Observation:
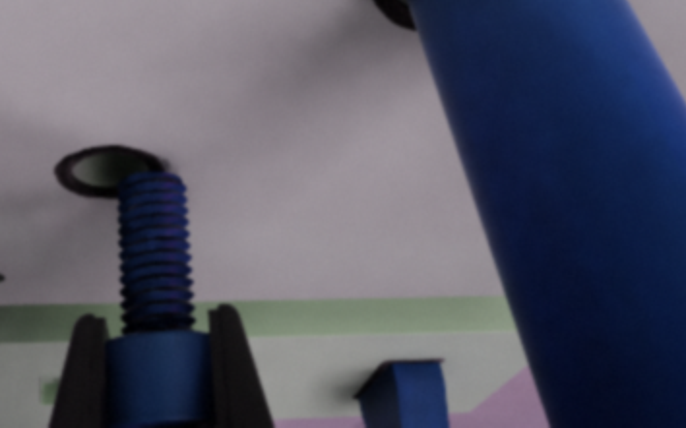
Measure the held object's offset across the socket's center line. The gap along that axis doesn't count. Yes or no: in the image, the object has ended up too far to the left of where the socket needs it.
No

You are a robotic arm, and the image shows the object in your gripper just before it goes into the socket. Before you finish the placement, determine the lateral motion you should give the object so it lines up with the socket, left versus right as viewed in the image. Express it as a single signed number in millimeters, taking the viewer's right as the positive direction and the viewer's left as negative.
-4.8 mm

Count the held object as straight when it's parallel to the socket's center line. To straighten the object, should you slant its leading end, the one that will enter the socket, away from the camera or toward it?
away

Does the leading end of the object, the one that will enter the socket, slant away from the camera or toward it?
toward

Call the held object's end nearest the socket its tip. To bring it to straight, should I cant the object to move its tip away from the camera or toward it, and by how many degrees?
Tip away from the camera, 9°
